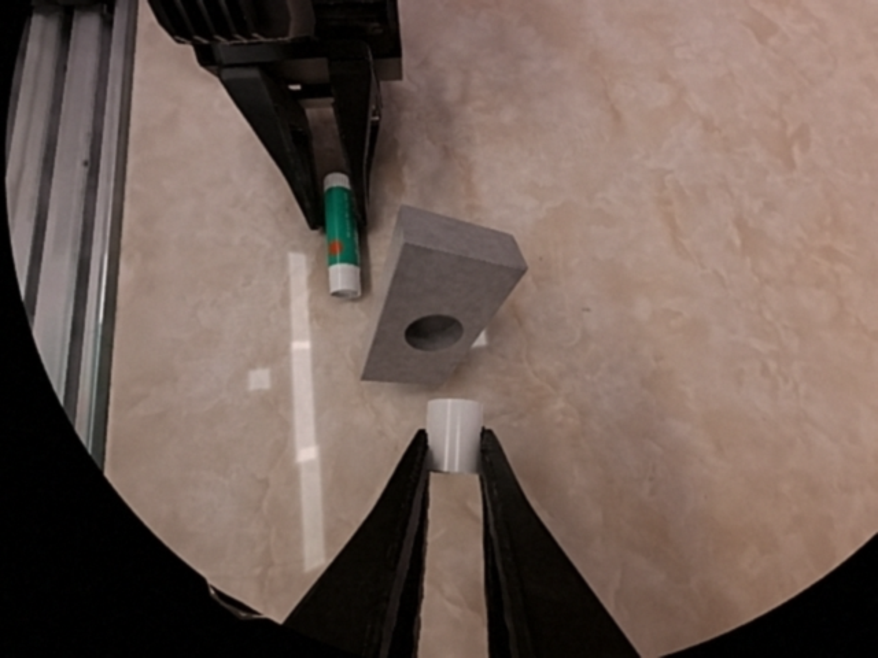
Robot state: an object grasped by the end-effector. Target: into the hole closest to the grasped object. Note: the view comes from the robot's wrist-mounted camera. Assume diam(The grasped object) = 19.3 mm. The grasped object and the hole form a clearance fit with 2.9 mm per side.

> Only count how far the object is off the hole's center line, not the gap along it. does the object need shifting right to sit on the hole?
no

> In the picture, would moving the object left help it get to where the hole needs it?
Yes

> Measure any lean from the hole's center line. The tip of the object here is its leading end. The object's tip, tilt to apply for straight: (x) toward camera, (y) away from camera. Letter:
y

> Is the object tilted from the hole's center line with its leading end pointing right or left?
Right

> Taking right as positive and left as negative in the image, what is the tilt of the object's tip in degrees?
11°

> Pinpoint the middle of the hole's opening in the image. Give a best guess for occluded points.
[434, 334]

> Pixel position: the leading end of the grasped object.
[455, 404]

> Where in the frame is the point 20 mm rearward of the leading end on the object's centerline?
[453, 465]

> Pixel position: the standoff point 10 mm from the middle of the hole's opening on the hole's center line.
[436, 353]

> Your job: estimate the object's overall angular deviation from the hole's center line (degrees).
18 deg

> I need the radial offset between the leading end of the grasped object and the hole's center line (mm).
3.9 mm
